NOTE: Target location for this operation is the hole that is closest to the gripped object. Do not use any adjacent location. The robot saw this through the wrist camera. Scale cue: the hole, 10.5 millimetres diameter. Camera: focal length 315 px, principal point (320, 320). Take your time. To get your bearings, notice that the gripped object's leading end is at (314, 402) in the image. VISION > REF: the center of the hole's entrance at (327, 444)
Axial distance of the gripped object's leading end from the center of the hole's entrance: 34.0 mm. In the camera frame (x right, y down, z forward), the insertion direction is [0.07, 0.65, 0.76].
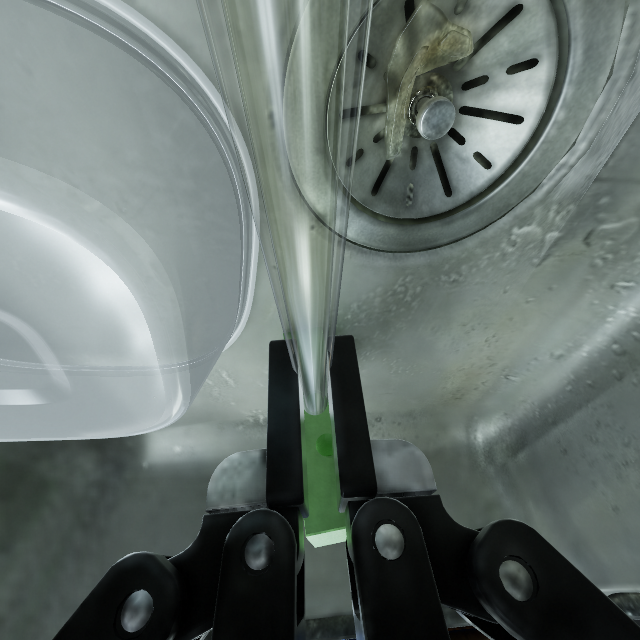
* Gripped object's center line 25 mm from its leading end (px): (313, 387)
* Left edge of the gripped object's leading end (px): (302, 404)
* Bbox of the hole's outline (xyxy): [315, 433, 338, 456]
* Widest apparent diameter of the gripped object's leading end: 26 px
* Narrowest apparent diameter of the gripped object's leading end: 25 px
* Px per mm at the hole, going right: 2.2
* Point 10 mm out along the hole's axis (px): (325, 436)
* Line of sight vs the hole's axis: 19°
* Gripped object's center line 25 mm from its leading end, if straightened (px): (308, 368)
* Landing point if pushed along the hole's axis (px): (321, 434)

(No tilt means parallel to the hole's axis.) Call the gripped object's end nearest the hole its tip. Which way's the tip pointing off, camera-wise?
Away from the camera.

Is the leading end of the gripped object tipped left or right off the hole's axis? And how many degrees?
2° left

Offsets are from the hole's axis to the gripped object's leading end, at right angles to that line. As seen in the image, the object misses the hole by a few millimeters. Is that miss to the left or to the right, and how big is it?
To the left, 2.0 mm

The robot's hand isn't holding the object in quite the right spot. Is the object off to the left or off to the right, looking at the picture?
It's off to the left.

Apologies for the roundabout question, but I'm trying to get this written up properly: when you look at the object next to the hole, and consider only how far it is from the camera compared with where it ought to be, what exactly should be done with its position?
Move it closer to the camera
